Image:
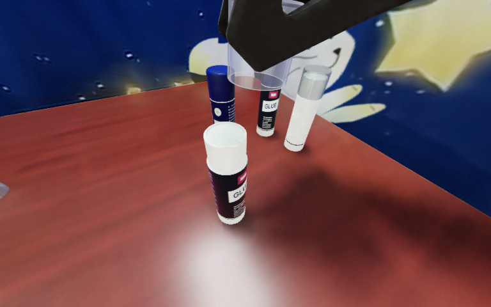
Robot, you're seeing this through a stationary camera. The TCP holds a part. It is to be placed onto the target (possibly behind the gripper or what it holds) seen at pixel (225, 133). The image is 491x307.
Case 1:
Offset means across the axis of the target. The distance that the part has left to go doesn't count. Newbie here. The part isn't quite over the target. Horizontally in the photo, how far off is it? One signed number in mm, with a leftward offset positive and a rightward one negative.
-14.8 mm

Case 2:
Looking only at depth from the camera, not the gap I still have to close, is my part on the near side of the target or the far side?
It's on the far side.

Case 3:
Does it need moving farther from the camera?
No.

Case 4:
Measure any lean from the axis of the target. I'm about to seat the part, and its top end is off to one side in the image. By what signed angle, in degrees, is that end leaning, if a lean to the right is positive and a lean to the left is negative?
4°

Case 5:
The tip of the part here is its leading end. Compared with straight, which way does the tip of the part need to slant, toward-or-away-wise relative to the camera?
Away from the camera

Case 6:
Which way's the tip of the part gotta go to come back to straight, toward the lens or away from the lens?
Away

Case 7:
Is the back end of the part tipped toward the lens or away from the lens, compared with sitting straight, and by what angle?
Away from the lens, 3°
